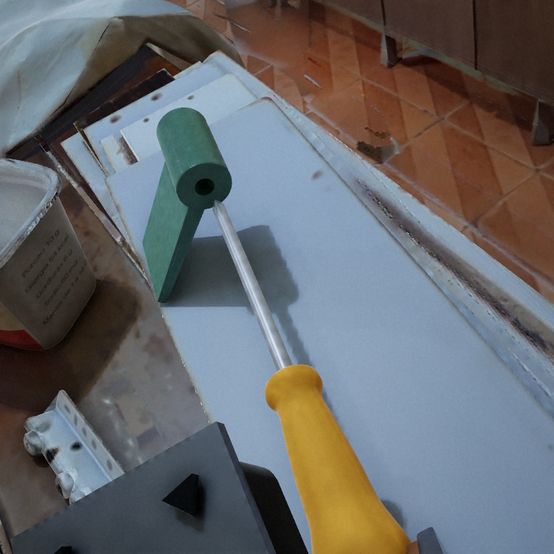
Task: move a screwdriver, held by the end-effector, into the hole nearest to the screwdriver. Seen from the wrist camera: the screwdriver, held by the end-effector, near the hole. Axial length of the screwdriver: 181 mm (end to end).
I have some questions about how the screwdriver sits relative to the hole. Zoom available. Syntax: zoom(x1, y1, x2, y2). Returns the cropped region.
zoom(170, 140, 270, 240)
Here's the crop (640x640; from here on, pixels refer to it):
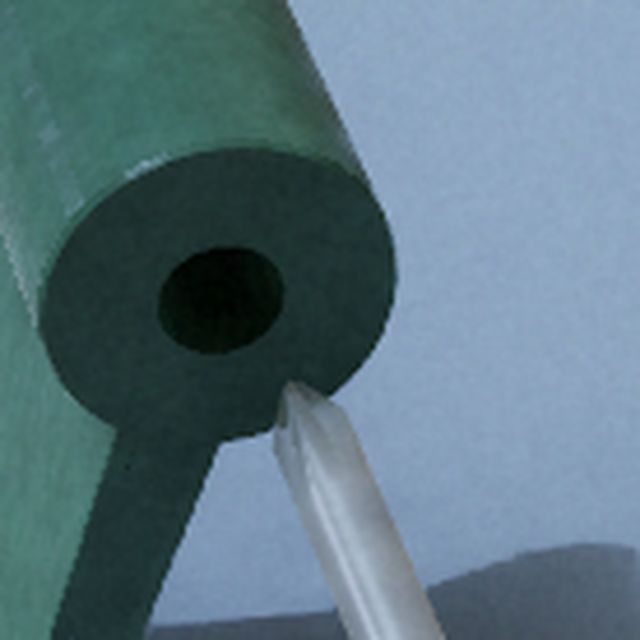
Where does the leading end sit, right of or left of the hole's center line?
right
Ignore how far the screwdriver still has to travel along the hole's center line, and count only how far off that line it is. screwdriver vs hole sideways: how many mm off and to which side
1.9 mm, right
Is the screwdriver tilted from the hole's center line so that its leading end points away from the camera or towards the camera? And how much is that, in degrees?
away, 1°
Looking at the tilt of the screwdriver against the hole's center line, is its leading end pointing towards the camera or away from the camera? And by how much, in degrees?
away, 1°
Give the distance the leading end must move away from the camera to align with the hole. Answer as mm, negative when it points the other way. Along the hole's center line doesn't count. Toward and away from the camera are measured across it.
-4.9
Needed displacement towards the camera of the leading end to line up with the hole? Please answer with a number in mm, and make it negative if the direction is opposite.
4.9
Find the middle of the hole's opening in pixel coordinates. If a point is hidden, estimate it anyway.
(221, 300)
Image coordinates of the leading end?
(289, 383)
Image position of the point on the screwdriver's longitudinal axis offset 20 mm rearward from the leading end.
(375, 589)
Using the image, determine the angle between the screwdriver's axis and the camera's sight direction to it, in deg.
38°
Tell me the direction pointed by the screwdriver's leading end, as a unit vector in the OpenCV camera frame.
[-0.31, -0.66, 0.68]
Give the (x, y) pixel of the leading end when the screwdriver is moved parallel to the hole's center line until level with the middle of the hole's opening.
(275, 348)
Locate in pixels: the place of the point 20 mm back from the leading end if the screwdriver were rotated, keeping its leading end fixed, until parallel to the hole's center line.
(376, 593)
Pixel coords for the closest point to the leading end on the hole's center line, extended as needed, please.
(235, 335)
